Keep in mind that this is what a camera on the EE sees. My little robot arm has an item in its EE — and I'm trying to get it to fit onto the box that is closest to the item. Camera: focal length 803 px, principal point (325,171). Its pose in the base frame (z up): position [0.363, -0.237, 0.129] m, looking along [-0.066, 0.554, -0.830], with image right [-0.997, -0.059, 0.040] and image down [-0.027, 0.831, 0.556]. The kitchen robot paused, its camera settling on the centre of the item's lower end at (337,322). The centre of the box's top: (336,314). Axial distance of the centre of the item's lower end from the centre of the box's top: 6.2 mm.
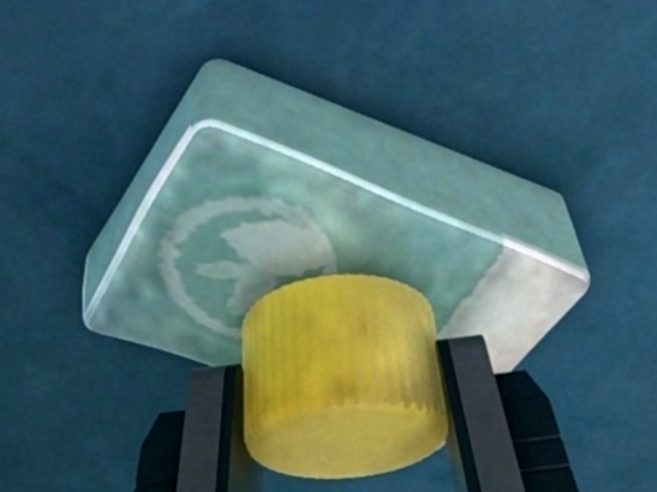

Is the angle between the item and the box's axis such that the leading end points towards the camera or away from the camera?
towards
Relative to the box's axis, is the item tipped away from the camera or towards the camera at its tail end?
away
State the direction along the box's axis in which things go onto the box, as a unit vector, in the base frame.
[0.00, 0.00, -1.00]
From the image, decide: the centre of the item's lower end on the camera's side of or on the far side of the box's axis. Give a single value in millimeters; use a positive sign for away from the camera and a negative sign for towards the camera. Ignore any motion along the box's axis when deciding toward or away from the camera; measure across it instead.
-4.1
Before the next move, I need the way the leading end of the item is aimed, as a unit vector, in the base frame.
[0.04, -0.30, -0.95]
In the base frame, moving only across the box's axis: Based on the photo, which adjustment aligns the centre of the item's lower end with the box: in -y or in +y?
+y
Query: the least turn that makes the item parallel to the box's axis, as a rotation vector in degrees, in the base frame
[17, 3, 0]
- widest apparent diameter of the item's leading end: 191 px
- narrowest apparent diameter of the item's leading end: 91 px
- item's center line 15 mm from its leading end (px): (345,414)
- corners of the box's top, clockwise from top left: (195,113), (598,286), (437,456), (78,340)
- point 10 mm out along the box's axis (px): (339,358)
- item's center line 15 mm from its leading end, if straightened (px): (343,397)
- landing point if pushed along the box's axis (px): (335,295)
